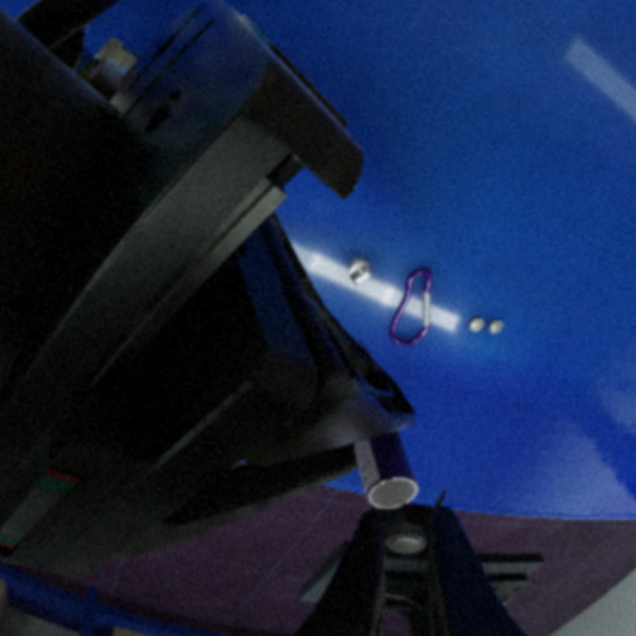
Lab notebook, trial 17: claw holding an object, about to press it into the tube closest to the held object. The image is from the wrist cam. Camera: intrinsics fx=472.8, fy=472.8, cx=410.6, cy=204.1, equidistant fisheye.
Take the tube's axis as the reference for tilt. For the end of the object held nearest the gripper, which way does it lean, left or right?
left
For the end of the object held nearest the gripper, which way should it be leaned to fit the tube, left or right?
right
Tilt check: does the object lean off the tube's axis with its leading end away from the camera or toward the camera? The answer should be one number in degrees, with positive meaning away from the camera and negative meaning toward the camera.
4
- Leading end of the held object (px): [406, 533]
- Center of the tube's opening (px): [393, 493]
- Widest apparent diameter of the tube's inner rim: 45 px
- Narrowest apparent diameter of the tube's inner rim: 25 px
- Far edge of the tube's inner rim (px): [396, 505]
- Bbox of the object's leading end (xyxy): [386, 522, 426, 543]
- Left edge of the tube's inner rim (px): [371, 498]
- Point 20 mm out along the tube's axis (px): [414, 561]
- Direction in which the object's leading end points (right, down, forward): [0.01, -0.27, 0.96]
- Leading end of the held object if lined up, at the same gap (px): [406, 536]
